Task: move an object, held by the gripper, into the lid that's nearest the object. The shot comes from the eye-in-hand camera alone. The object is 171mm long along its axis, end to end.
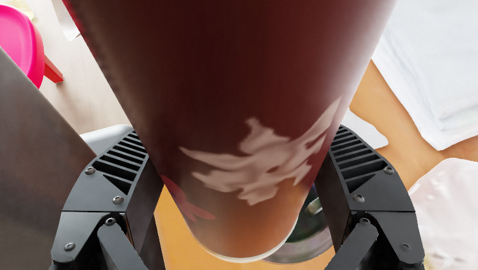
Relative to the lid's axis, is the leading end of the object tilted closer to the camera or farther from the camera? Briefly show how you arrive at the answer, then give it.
If it were straight, the object would be seen about 15° from end-on
It's seen about 24° from end-on
Its top leans 24 - 15 = 9° farther from the camera, so its leading end points closer to the camera
So: Closer
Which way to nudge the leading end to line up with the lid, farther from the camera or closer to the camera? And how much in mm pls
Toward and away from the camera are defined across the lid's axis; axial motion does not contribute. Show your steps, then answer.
Leading end at x=241, y=207, lid at x=283, y=186
Gap along the axis ≈ 12.3 mm
Pushed straight in, it lands at x=240, y=213
Its miss has a component of 35.5 px closer to the camera
Scale that way ≈ 1.54 px/mm
Offset = 35.5 / 1.54 = 23.1 mm
So: Farther, 23.1 mm
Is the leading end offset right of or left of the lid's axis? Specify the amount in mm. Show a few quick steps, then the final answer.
Leading end at x=241, y=207, lid at x=283, y=186
Gap along the axis ≈ 12.3 mm
Pushed straight in, it lands at x=240, y=213
Its miss has a component of 36.4 px left
Scale that way ≈ 1.59 px/mm
Offset = 36.4 / 1.59 = 22.9 mm
So: Left, 22.9 mm
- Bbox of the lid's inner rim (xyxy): [228, 137, 339, 244]
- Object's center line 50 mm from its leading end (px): x=239, y=164
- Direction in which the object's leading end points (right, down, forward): [0.02, 0.58, 0.81]
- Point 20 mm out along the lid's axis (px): x=287, y=176
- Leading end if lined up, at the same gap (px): x=286, y=180
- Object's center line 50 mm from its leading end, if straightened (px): x=241, y=179
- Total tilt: 9°
